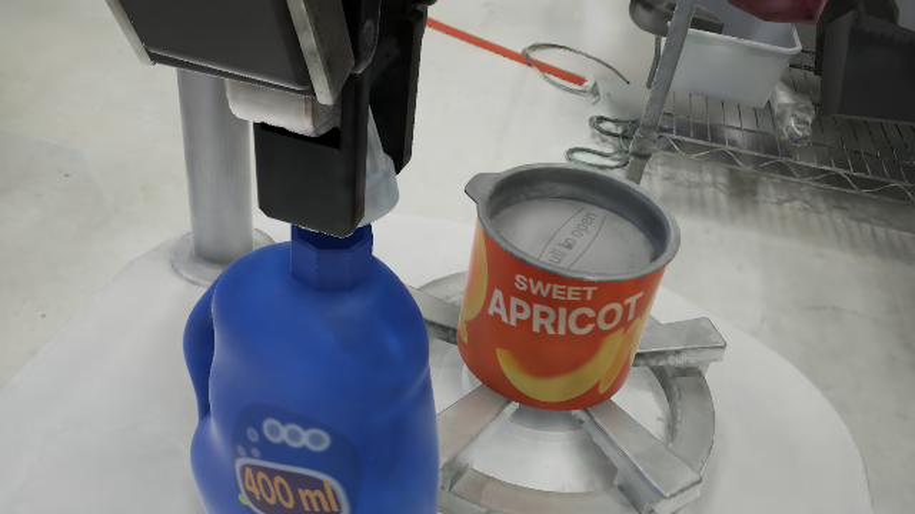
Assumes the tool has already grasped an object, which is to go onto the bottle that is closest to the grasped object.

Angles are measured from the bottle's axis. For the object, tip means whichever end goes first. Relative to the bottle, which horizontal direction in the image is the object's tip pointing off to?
Right
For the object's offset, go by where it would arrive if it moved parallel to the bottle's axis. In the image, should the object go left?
Yes
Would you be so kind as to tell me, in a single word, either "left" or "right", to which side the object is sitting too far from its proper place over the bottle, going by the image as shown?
right
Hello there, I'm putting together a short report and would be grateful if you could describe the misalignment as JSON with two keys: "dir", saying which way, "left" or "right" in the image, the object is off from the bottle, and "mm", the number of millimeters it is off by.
{"dir": "right", "mm": 2.8}
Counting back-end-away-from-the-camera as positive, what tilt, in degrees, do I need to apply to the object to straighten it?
-8 degrees
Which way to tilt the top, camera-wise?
Toward the camera.
